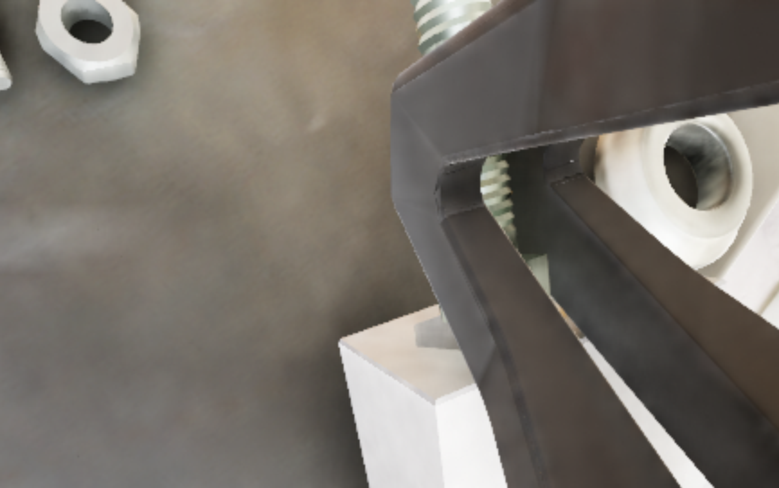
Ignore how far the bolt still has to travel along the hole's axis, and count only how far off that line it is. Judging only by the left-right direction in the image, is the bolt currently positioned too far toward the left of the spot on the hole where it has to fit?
No
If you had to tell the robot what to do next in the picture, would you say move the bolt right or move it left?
I'd say move it left.
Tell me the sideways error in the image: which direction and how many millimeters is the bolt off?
Right, 3.8 mm
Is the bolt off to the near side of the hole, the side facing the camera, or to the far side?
near
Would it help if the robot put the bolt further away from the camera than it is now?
Yes
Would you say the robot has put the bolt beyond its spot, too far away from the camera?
No
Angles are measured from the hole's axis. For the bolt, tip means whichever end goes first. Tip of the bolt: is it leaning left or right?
Right.
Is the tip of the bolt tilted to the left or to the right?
The tip is tilted to the right.
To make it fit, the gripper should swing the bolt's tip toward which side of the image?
Left
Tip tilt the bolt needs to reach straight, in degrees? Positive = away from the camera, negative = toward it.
+6°
